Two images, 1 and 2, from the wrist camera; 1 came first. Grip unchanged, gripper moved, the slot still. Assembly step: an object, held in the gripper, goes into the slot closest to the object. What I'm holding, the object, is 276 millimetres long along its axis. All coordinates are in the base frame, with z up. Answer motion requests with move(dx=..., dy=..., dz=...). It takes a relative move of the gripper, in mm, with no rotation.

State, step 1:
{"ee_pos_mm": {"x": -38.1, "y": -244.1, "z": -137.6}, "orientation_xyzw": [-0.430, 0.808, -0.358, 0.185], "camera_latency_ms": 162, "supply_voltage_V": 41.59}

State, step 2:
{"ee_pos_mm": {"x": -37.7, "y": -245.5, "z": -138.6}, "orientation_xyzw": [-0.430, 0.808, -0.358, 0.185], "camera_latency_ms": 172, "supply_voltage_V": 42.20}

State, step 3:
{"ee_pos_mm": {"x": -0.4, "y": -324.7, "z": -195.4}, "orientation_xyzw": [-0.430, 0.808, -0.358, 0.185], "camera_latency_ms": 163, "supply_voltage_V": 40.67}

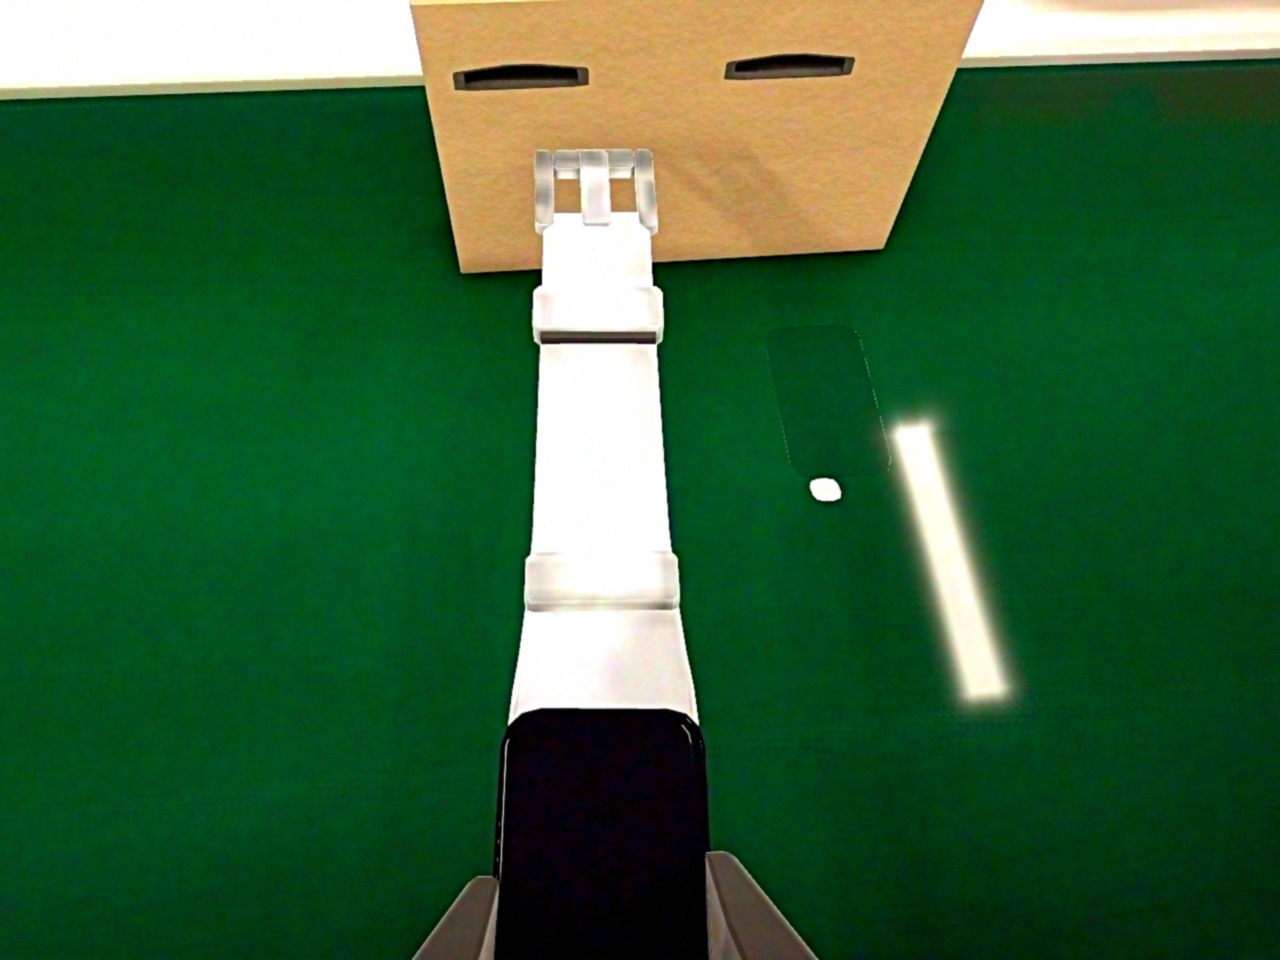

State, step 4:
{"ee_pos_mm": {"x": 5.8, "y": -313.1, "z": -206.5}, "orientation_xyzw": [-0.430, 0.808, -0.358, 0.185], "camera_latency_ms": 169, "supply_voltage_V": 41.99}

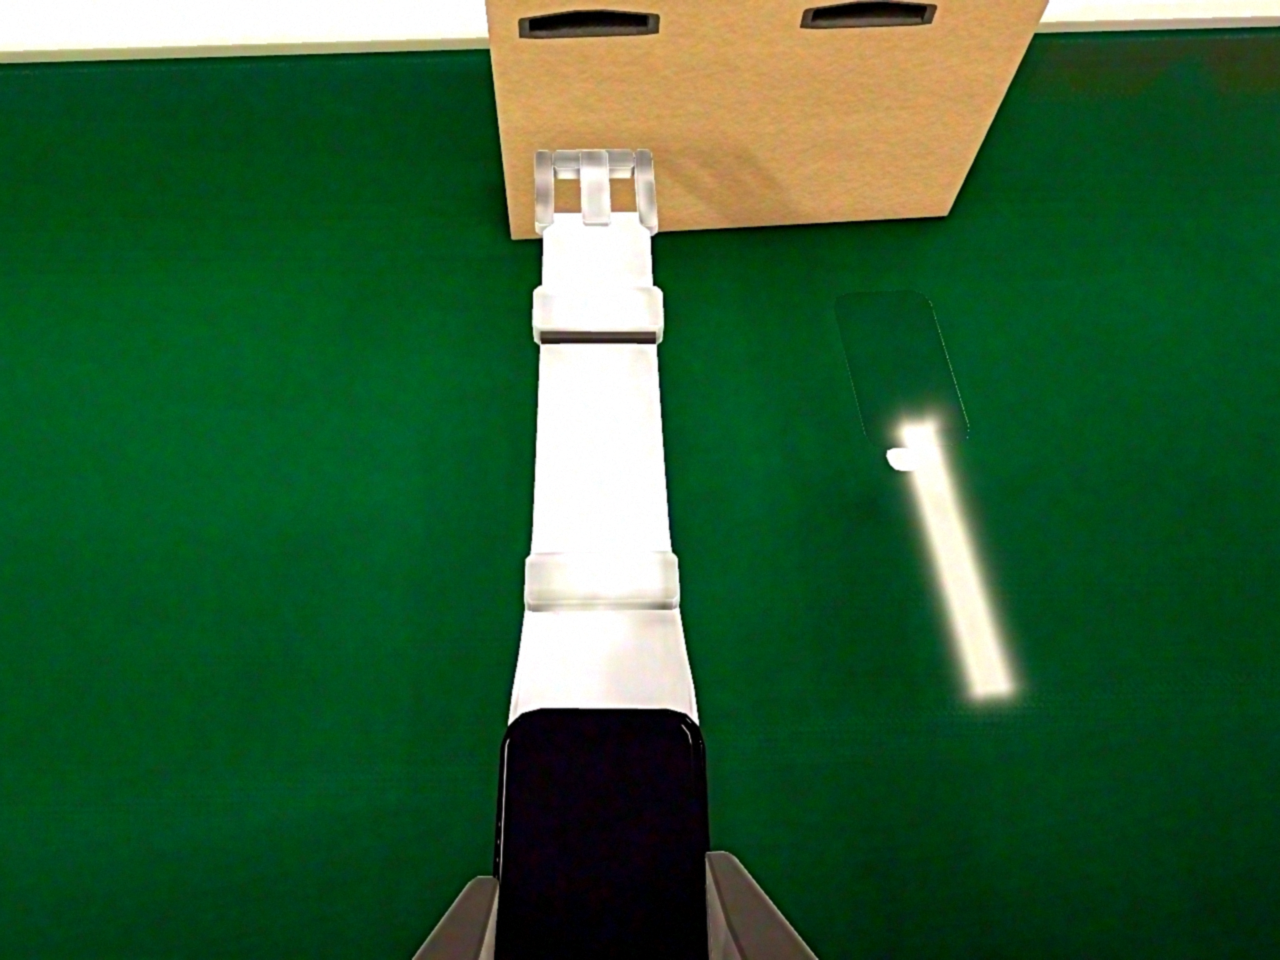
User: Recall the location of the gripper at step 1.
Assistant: {"x": -38.1, "y": -244.1, "z": -137.6}

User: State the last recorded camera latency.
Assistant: 169 ms

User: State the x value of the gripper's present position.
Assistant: 5.8
